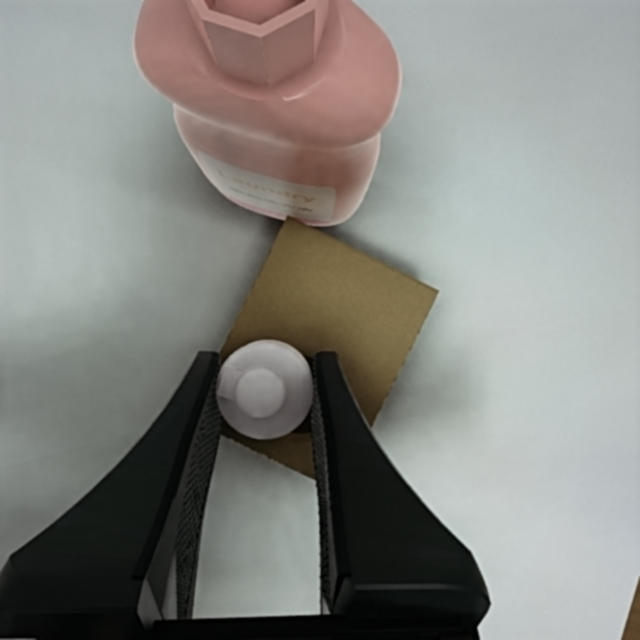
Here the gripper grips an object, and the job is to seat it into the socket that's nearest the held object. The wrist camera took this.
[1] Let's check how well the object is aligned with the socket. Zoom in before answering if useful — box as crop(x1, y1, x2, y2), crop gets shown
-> crop(140, 220, 420, 500)
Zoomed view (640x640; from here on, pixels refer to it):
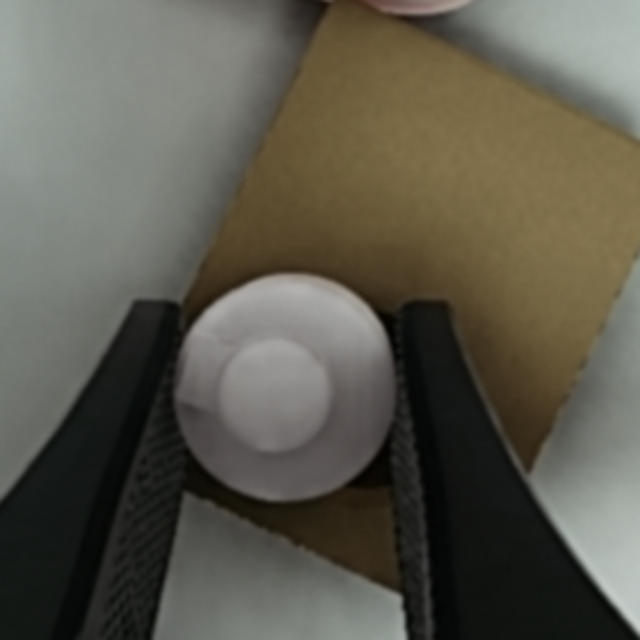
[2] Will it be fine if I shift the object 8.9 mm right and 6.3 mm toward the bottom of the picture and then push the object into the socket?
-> Yes. It's already straight, so go ahead.
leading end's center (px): (293, 374)
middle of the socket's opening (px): (365, 410)
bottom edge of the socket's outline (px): (365, 509)
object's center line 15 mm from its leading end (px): (283, 392)
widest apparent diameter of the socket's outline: 200 px
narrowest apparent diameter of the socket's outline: 198 px
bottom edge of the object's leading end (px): (293, 475)
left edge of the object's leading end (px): (192, 374)
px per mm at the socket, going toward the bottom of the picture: 7.4
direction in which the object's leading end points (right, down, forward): [-0.03, 0.00, 1.00]
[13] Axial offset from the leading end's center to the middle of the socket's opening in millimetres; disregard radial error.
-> Can't tell exactly when looking along the axis: roughly 0 to 14 mm. A look from the side would settle it.
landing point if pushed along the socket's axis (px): (299, 363)
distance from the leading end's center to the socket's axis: 10.9 mm
